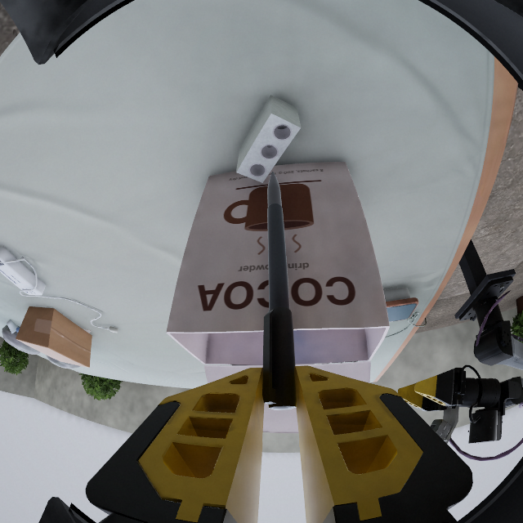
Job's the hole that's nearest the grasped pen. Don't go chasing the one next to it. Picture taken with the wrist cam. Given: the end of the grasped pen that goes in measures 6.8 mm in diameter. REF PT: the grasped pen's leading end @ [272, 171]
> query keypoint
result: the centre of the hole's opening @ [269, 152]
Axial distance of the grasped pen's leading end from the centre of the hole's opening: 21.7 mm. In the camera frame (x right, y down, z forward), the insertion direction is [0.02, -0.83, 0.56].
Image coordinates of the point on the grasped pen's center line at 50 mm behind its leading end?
[275, 218]

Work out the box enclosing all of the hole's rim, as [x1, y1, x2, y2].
[261, 145, 277, 158]

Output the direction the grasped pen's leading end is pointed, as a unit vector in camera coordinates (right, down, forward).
[0.01, -0.77, 0.64]

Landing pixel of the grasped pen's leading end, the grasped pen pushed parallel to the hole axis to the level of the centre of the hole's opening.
[272, 155]

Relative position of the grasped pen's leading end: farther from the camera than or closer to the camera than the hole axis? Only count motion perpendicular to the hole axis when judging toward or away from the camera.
farther

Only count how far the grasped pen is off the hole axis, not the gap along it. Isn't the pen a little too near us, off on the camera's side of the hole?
No

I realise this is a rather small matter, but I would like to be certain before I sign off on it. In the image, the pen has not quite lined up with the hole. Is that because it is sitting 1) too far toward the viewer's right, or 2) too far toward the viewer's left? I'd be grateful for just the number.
1

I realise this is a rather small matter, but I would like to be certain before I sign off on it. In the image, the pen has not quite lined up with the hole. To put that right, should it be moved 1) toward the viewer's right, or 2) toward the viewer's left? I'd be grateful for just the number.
2

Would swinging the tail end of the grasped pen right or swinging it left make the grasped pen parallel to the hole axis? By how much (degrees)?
left, 1°

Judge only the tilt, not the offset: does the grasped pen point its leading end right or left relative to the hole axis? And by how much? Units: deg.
left, 1°

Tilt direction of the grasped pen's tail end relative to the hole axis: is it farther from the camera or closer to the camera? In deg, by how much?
closer, 5°

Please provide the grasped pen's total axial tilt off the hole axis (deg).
5°
